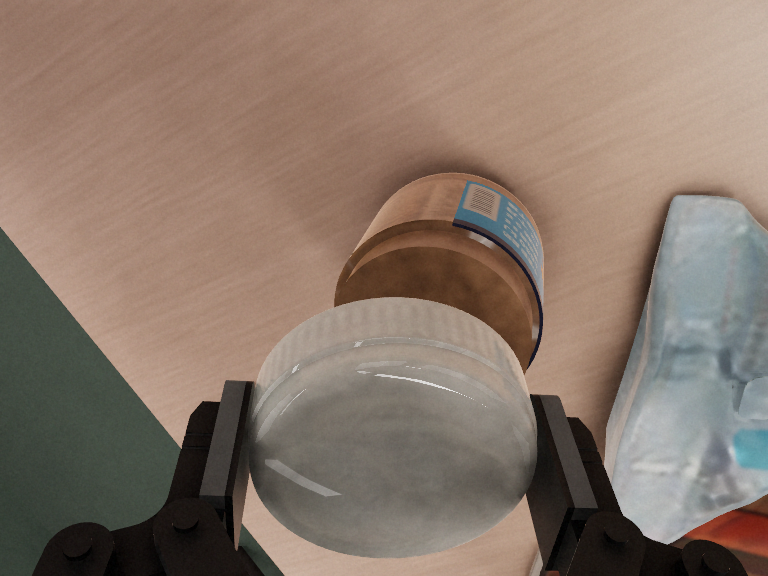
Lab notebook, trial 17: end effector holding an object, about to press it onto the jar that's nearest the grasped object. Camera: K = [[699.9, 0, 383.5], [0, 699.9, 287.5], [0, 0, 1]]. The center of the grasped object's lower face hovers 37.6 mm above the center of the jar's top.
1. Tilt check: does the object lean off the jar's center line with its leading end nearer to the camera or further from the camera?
Nearer
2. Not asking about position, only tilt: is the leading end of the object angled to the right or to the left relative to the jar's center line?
Left
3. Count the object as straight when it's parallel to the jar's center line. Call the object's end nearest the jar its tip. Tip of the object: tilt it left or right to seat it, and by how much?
Right by 15°
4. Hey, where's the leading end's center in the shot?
[390, 404]
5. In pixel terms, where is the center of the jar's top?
[428, 339]
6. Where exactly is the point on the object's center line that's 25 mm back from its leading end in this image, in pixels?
[394, 482]
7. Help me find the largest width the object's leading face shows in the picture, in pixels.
271 px
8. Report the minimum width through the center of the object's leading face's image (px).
194 px
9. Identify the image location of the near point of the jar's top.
[458, 250]
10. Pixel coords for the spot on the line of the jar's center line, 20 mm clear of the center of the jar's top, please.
[418, 375]
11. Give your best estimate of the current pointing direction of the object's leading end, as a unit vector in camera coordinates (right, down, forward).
[-0.03, -0.58, 0.82]
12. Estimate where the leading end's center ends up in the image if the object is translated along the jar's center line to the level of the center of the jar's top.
[414, 334]
